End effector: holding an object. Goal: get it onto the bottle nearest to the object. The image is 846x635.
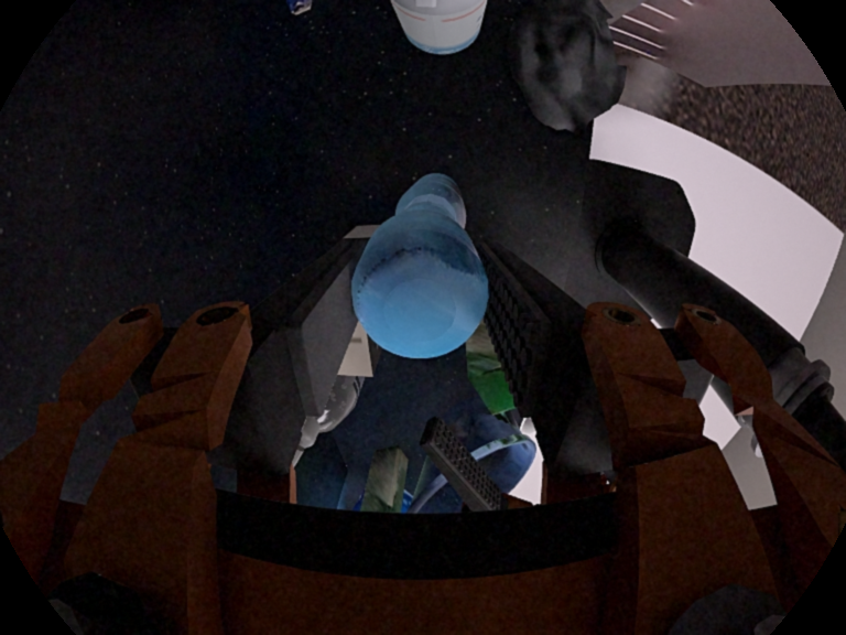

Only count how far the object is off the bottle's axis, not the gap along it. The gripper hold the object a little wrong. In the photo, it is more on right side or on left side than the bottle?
Right side

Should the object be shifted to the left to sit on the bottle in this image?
Yes

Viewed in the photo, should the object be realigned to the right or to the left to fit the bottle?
Left

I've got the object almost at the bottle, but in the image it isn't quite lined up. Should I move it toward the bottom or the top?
bottom

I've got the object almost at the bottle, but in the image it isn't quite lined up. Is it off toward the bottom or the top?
top

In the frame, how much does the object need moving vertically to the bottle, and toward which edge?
3.8 mm, toward the bottom edge

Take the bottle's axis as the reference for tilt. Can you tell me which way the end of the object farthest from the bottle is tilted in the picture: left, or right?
Right

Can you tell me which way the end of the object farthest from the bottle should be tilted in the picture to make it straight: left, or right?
Left
